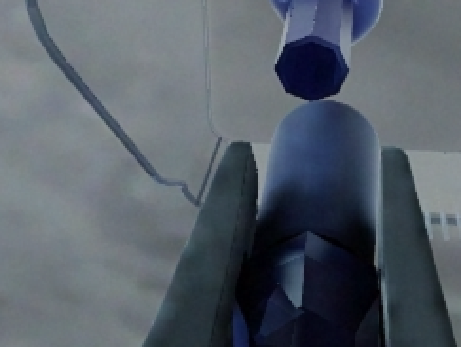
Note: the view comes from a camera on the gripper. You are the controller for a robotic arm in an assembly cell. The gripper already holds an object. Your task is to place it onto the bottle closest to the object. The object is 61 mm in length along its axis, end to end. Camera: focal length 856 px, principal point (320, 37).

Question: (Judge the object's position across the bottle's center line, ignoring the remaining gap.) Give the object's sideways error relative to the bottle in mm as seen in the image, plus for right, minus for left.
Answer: +5.2 mm
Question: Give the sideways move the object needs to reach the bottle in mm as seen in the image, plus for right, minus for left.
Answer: -5.2 mm
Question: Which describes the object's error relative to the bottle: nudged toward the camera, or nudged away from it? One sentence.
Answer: It's nudged away from the camera.
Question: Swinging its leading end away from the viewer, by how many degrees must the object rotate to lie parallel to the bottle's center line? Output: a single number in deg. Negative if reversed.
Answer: -1
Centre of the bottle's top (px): (311, 69)
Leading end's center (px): (325, 148)
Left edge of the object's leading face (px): (271, 139)
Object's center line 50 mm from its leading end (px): (304, 329)
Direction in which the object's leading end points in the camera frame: [0.06, -0.37, 0.93]
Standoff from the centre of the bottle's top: 23.5 mm
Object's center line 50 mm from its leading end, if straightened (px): (302, 336)
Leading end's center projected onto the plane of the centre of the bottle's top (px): (332, 92)
